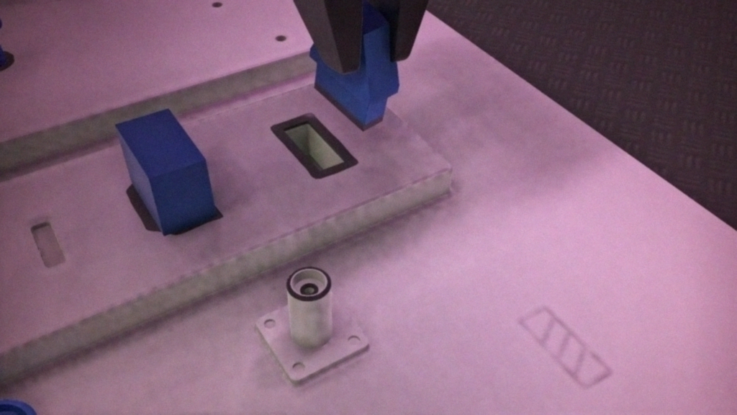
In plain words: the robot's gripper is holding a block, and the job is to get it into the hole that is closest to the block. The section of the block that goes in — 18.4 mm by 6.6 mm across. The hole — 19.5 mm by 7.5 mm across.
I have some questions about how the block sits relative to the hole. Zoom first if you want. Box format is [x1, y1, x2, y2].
[250, 0, 500, 250]
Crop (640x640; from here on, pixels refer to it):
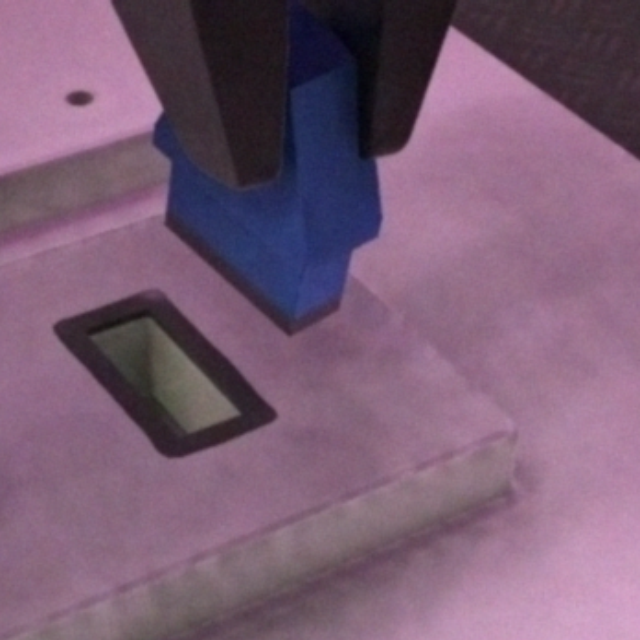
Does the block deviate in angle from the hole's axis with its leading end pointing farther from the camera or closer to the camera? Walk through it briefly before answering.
If it were straight, the block would be seen about 56° from end-on
It's seen about 48° from end-on
Its top leans 56 - 48 = 8° closer to the camera, so its leading end points farther from the camera
Answer: farther
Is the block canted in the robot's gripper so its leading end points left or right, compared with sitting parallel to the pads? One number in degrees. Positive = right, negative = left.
1
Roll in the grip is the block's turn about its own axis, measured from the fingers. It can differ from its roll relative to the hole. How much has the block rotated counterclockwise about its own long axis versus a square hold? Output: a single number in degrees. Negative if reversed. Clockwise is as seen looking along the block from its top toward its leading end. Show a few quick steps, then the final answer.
Across its leading end, its midline runs from (189, 212) to (314, 323)
Square in the fingers, that would run from (207, 205) to (295, 330)
So it's rolled about 14° counterclockwise
Answer: 14
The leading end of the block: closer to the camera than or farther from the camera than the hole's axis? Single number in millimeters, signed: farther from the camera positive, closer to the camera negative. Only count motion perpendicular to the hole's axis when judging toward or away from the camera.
5.3
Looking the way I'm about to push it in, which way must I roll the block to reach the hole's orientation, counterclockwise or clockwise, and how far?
Clockwise, 11°.
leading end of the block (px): (250, 266)
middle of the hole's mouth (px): (163, 370)
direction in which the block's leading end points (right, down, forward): [-0.15, 0.63, 0.76]
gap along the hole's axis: 8.2 mm
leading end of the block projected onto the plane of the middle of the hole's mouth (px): (250, 335)
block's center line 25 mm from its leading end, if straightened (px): (250, 26)
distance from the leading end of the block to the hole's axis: 10.1 mm
